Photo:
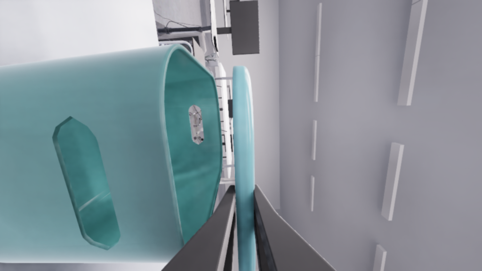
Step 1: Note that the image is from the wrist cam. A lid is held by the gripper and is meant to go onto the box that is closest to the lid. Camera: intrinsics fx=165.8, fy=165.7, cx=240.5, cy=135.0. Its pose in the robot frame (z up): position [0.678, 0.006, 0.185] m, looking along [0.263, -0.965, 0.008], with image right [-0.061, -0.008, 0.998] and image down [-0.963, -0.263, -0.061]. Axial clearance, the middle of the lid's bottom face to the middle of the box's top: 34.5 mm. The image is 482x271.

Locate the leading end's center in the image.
[238, 148]
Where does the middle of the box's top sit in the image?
[210, 136]
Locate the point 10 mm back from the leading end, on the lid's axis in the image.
[246, 148]
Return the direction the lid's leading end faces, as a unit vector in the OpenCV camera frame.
[-1.00, 0.03, 0.00]
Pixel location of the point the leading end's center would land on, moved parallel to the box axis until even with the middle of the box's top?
[212, 149]
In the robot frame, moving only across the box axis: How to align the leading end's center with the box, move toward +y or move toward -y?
+y
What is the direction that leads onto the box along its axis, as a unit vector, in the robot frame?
[0.00, 0.00, -1.00]
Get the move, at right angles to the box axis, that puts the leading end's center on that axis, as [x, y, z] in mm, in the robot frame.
[14.5, 13.7, 0.0]
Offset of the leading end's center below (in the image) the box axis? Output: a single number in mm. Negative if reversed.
+17.2
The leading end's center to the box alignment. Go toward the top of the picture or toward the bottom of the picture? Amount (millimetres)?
17.2 mm up
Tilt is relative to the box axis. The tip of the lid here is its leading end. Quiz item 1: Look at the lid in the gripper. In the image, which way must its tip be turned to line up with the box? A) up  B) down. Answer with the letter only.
B
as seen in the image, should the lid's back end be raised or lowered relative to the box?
it should be raised.
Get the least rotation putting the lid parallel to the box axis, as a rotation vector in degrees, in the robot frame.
[0, 2, 0]
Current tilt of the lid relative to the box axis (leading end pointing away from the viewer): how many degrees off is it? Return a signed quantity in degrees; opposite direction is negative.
+1
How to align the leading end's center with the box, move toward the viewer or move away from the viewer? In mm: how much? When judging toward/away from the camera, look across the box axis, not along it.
Unclear from this view: somewhere between 34.0 mm toward and 5.0 mm toward. A closer look or another angle would help.
